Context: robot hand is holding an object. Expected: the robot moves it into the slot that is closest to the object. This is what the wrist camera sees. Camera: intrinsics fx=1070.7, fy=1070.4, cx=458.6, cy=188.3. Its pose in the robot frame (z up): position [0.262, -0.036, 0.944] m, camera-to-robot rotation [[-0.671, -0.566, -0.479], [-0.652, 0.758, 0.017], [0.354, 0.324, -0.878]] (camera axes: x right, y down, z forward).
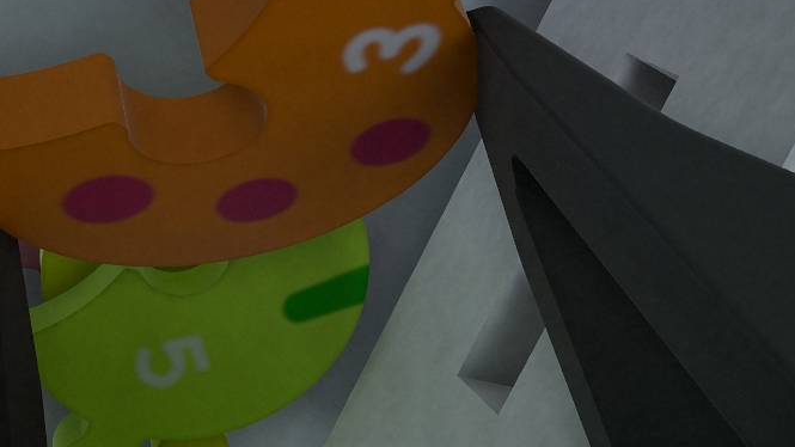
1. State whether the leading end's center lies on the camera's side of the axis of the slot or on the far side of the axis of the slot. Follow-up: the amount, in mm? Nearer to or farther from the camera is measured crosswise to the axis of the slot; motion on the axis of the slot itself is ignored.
0.1 mm to the camera's side

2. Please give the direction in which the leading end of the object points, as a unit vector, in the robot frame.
[-0.89, -0.18, -0.41]

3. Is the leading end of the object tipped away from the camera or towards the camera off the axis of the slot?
Away

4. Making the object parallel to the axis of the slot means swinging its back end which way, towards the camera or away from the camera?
Away

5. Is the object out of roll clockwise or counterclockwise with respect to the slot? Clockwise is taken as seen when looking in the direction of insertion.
Clockwise

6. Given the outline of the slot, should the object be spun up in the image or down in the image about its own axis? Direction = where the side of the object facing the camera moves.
Up

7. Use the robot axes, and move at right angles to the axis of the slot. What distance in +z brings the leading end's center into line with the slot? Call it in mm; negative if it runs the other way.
-0.1

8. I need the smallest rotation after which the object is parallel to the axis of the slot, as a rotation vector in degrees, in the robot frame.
[-4, 10, 3]

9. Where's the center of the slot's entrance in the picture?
[562, 233]

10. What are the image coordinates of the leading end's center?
[387, 168]

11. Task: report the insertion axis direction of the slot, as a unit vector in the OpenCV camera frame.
[0.71, 0.26, 0.65]

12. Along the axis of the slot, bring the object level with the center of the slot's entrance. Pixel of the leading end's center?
[563, 232]
